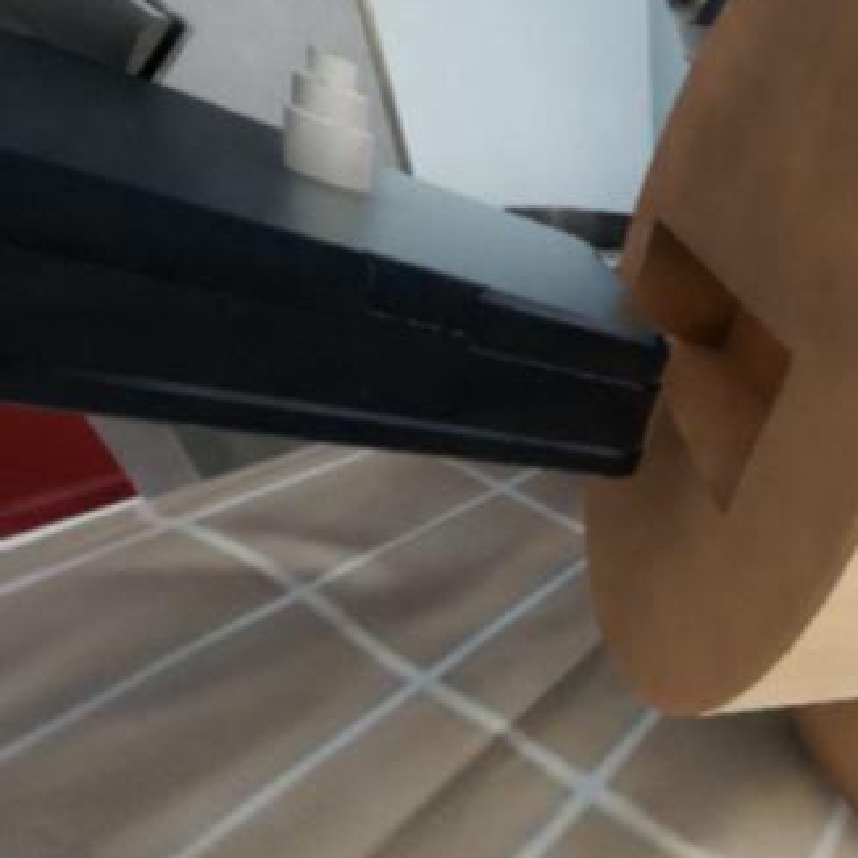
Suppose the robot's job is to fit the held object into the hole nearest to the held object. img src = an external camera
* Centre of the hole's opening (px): (681, 332)
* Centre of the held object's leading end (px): (610, 334)
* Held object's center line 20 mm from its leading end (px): (423, 282)
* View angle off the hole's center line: 72.1 degrees
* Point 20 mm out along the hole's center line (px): (504, 272)
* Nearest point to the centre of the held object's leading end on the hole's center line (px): (628, 314)
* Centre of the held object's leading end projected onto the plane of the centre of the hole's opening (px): (661, 349)
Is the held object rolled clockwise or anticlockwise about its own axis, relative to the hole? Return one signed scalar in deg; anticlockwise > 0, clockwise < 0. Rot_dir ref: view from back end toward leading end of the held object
+4.2
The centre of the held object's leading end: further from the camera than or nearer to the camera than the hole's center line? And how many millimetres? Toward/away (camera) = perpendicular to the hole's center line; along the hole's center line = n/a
Further, 7 mm
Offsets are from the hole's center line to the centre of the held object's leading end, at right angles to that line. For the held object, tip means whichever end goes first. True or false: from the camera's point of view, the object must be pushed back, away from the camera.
False
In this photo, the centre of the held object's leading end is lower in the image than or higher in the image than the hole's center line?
Lower
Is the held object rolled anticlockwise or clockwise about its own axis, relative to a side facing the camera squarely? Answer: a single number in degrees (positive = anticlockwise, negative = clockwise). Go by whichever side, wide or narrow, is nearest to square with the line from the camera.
-13.4
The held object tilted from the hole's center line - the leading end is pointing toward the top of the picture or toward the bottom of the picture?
Up
